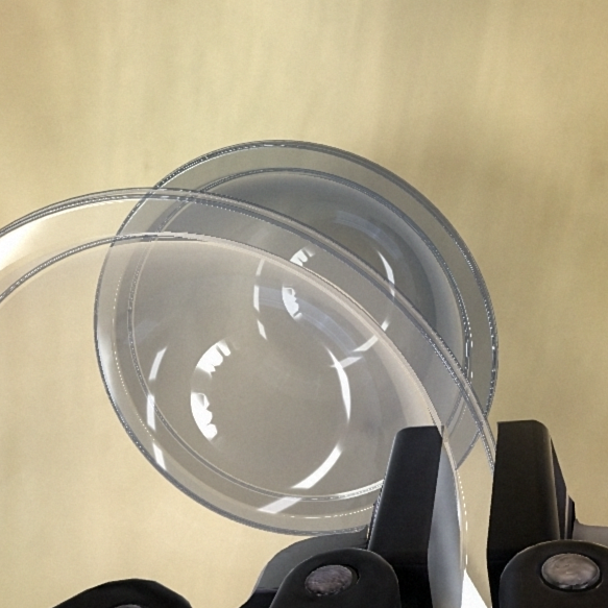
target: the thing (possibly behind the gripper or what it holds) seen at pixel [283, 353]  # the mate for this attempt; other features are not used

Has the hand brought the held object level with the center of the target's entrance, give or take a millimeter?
No
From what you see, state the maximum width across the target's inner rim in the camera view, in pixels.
367 px
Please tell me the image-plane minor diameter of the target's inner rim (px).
332 px
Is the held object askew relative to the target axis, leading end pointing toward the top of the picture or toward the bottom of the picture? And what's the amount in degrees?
Down, 4 deg
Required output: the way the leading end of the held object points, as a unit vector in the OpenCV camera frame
[0.19, -0.21, 0.96]
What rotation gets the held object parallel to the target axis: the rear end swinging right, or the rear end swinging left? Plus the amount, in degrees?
Left, 2 deg
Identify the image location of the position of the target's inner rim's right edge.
[470, 368]
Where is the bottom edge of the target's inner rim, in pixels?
[285, 516]
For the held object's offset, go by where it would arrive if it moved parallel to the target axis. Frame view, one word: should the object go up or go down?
up
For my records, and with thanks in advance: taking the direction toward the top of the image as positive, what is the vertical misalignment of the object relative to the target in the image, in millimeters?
-2.6 mm
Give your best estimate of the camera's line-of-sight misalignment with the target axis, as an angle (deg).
26 deg
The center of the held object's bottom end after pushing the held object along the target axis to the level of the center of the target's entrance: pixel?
[287, 364]
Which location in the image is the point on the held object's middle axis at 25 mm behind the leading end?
[224, 448]
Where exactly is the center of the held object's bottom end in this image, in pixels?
[260, 400]
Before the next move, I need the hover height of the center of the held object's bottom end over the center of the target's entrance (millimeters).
21.4 mm
